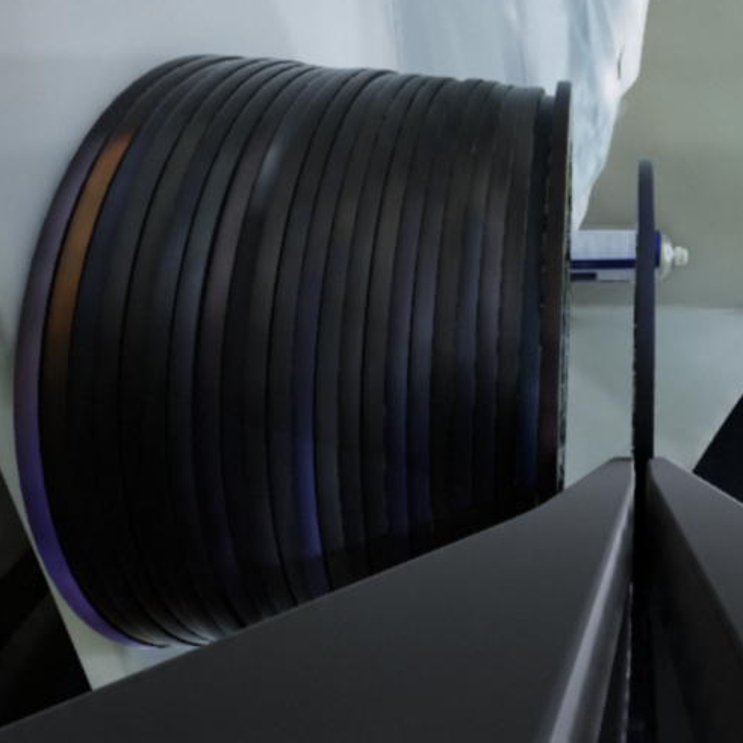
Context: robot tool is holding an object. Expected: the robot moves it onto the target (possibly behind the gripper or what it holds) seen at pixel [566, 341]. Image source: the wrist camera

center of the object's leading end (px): (632, 417)
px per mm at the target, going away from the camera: 0.3
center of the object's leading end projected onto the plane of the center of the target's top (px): (564, 417)
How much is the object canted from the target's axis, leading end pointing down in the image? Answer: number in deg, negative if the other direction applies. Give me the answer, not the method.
-1
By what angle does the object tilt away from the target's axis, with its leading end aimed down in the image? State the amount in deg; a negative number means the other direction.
-1
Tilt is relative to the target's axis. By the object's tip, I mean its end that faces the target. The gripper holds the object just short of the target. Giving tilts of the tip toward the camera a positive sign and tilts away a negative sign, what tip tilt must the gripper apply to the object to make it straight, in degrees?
+5°
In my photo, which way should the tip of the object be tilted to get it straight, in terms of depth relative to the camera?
Toward the camera
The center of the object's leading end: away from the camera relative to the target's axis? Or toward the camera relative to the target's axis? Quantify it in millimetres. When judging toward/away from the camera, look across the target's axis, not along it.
Hard to tell from this view: probably between 17 mm toward and 6 mm away. I'd look again from closer, or from another side.
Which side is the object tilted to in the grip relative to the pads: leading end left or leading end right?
left
